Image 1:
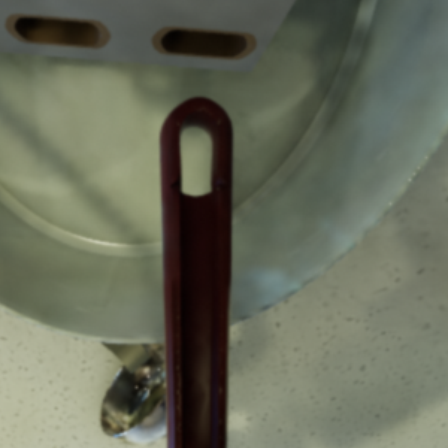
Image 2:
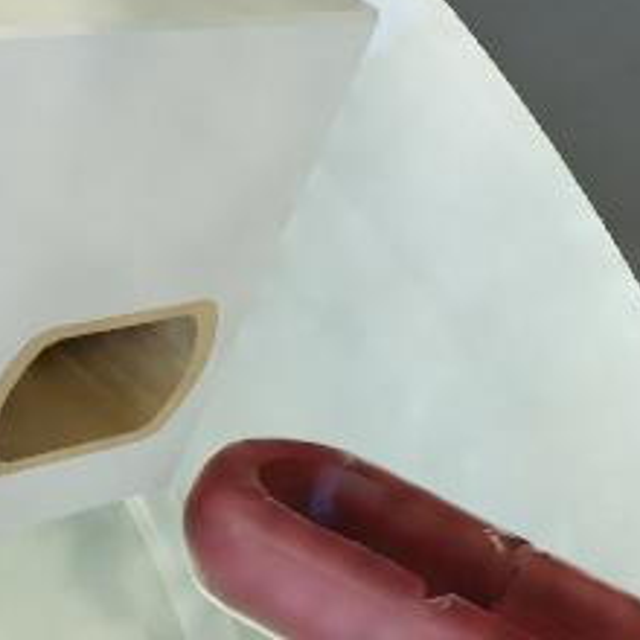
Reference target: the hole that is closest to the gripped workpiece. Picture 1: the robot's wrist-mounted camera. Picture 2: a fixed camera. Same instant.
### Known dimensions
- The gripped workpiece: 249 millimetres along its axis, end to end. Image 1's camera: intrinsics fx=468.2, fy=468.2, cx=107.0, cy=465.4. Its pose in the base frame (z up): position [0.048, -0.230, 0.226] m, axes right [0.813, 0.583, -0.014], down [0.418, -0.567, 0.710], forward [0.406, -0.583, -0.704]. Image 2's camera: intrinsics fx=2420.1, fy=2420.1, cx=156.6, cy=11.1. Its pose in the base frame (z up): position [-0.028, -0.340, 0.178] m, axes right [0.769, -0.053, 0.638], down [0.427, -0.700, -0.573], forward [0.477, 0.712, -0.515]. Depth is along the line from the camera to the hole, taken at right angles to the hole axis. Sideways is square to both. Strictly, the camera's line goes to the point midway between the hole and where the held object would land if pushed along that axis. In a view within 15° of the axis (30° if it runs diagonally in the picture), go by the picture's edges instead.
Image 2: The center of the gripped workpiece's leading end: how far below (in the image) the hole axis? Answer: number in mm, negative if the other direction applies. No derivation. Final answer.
0.3
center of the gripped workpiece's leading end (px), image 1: (196, 100)
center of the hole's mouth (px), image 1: (203, 44)
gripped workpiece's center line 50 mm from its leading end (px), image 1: (196, 291)
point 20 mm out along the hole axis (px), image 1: (193, 132)
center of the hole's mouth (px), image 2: (98, 387)
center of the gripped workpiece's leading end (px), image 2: (203, 481)
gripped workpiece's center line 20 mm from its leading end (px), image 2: (426, 601)
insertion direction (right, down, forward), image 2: [-0.68, -0.49, 0.54]
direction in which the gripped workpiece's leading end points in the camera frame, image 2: [-0.79, -0.33, 0.51]
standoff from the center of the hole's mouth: 12.4 mm
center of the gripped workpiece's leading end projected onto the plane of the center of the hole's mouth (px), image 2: (95, 388)
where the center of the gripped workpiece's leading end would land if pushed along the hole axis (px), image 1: (202, 44)

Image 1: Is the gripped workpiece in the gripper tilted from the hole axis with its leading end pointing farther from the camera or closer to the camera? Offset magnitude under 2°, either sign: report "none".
farther

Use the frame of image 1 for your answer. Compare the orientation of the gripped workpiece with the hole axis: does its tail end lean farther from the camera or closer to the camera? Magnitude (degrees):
closer, 9°
